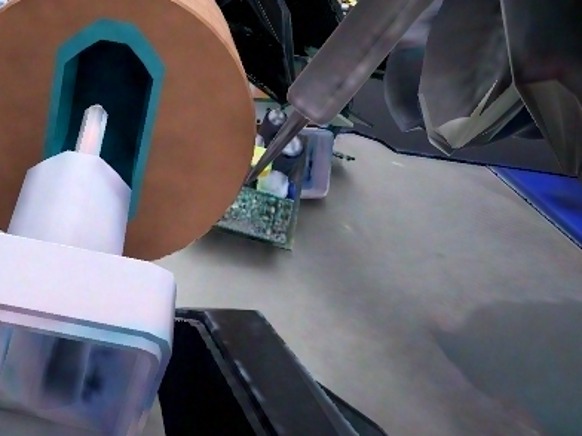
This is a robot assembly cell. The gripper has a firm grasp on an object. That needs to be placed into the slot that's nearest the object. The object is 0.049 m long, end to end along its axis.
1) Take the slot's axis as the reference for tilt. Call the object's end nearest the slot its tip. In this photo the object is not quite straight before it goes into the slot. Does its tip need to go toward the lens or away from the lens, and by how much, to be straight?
Away from the lens, 20°
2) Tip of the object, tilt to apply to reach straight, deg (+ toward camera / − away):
-20°
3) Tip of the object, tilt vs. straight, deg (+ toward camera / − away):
20°
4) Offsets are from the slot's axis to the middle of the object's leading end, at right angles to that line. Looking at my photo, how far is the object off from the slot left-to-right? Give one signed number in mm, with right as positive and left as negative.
-0.7 mm
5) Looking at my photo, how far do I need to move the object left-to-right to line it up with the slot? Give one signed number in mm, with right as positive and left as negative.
+0.7 mm
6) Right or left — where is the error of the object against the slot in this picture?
Left
